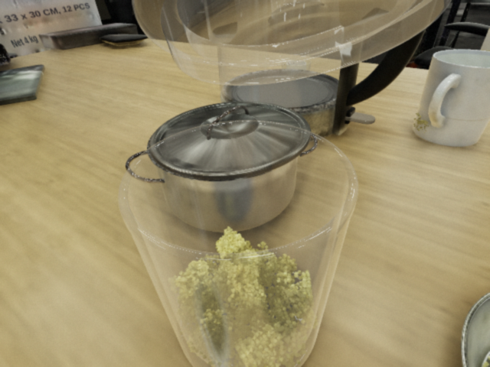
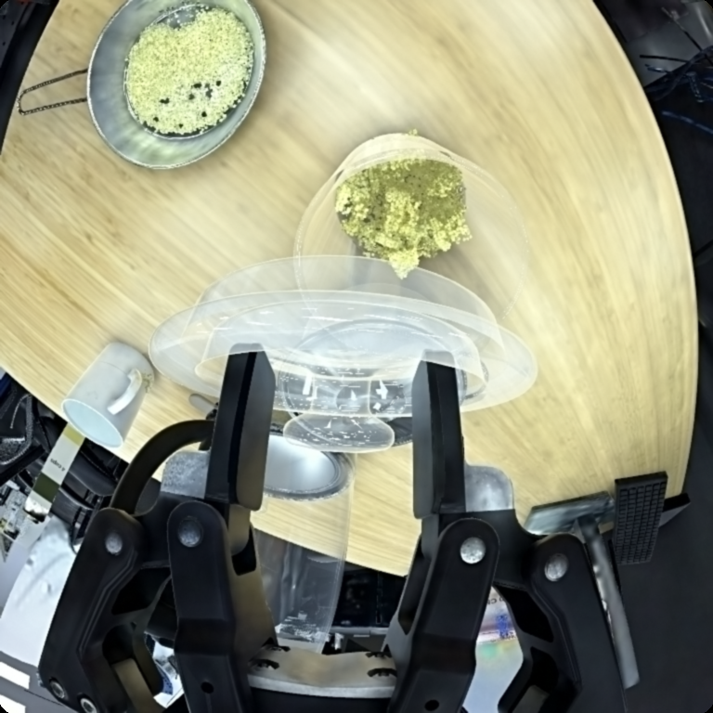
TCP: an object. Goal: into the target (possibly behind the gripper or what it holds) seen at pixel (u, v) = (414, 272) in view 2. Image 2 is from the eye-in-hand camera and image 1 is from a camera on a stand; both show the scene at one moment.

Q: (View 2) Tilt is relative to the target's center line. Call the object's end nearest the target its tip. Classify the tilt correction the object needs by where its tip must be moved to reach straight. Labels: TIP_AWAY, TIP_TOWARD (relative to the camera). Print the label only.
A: TIP_AWAY
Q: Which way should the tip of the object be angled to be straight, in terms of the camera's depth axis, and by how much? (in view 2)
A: Away from the camera, 32°
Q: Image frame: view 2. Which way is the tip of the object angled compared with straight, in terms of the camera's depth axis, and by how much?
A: Toward the camera, 32°
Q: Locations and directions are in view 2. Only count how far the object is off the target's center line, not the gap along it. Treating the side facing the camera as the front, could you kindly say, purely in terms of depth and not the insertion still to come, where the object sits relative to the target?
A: In front of it
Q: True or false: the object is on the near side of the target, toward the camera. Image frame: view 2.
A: True
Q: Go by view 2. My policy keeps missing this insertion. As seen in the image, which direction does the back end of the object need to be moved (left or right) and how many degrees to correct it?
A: Right, 2 degrees
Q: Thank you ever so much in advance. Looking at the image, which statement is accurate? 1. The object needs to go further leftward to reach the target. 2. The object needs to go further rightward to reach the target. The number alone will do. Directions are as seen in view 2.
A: 2
